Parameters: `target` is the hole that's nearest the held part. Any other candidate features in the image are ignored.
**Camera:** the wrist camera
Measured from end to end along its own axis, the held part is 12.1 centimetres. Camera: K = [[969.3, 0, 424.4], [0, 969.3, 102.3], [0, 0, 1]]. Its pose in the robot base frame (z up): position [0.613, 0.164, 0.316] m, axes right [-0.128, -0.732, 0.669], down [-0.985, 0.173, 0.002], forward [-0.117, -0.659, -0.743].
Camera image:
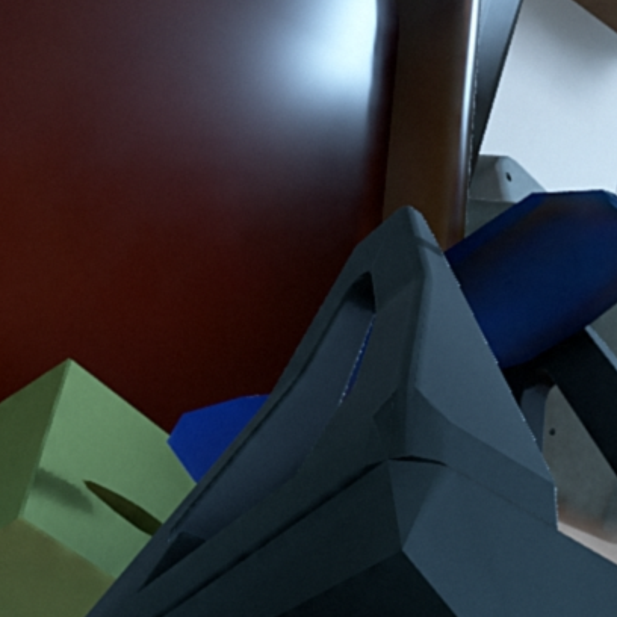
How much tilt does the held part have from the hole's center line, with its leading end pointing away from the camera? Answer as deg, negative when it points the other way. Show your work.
If it were straight, the held part would be seen about 56° from end-on
It's seen about 35° from end-on
Its back end leans 56 - 35 = 21° towards the camera, so its leading end points away from the camera
Final answer: +21
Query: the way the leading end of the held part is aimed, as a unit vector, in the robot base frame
[-0.50, 0.20, -0.84]
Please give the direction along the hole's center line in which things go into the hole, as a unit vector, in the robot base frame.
[-0.45, 0.54, -0.71]
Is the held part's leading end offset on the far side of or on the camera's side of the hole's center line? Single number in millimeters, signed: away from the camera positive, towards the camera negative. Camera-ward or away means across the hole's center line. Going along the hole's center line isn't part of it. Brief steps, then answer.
Leading end at (204, 480), hole at (138, 517)
Gap along the axis ≈ 25.2 mm
Pushed straight in, it lands at (118, 531)
Its miss has a component of 24.6 px towards the camera
Scale that way ≈ 3.03 px/mm
Offset = 24.6 / 3.03 = 8.1 mm
Final answer: -8.1
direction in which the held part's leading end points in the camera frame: [-0.65, 0.53, 0.55]
